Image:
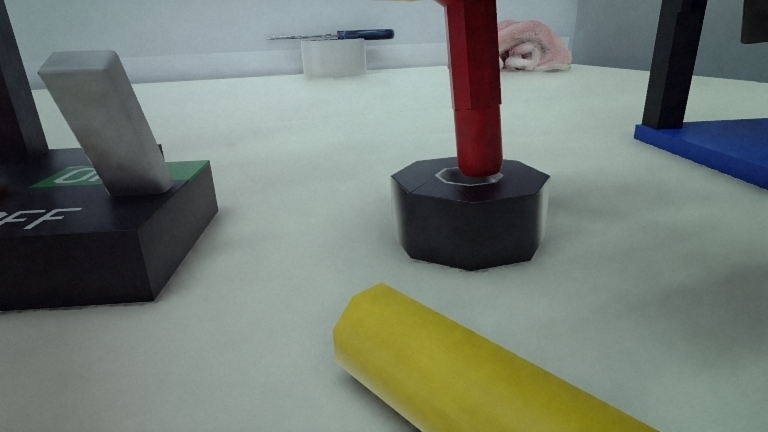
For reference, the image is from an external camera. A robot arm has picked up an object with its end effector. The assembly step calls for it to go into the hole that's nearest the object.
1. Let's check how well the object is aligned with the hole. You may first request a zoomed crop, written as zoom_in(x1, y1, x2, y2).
zoom_in(340, 0, 600, 260)
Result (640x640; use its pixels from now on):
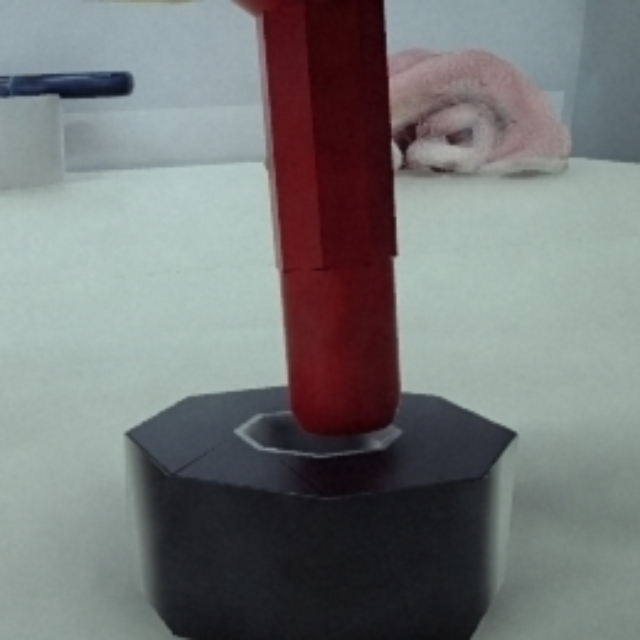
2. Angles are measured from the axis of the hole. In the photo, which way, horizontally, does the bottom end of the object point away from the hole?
Right
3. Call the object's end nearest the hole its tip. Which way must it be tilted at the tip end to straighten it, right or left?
left
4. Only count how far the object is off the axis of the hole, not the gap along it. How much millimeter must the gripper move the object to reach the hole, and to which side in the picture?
3.5 mm to the left
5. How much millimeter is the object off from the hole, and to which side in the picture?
3.5 mm to the right
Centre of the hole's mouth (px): [316, 431]
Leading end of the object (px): [346, 426]
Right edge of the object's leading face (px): [397, 422]
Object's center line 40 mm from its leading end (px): [322, 69]
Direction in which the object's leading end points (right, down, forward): [0.12, 0.96, 0.27]
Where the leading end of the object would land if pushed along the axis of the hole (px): [346, 439]
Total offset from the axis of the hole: 4.7 mm
